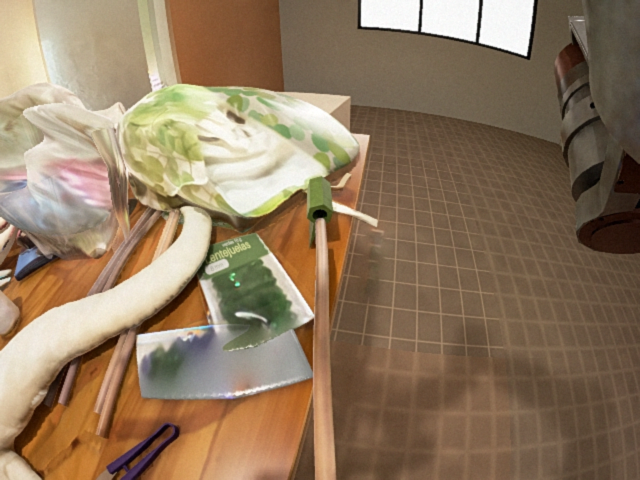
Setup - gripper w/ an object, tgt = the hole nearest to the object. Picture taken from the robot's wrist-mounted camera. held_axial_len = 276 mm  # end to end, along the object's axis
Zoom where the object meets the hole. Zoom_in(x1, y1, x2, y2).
zoom_in(270, 180, 370, 280)
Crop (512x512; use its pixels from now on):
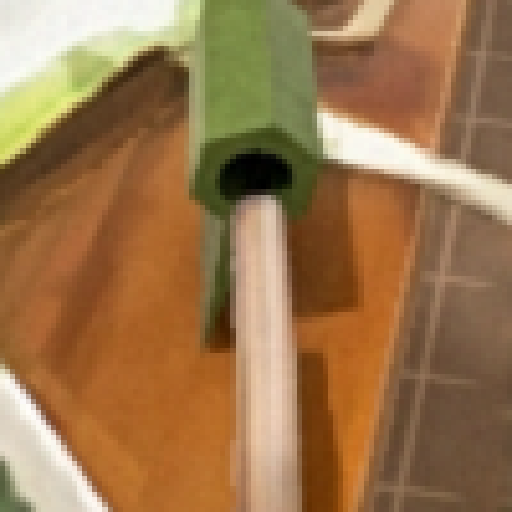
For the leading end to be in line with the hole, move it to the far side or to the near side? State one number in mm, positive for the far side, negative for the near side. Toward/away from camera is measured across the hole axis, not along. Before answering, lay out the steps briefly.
Leading end at (258, 214), hole at (255, 180)
Gap along the axis ≈ 13.5 mm
Pushed straight in, it lands at (256, 168)
Its miss has a component of 12.4 px to the near side
Scale that way ≈ 4.34 px/mm
Offset = 12.4 / 4.34 = 2.9 mm
So: 2.9
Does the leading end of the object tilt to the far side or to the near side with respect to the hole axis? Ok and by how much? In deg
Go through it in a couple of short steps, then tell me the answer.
If it were straight, the object would be seen about 39° from end-on
It's seen about 33° from end-on
Its rear end leans 39 - 33 = 6° to the near side, so its leading end points to the far side
So: 6 deg to the far side
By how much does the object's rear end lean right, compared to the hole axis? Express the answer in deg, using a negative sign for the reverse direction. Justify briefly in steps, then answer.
Leading end at (258, 214)
50 mm back along its center line: (263, 397)
If it were straight, that would be at (267, 424)
The difference has a component of 2.4 px left
At about 6.71 px/mm, that's 2.4 / 6.71 = 0.4 mm
Its rear end leans asin(0.4 / 50) = 0° that way
So: 0
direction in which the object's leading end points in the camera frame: [-0.02, -0.59, 0.81]
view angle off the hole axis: 38 deg
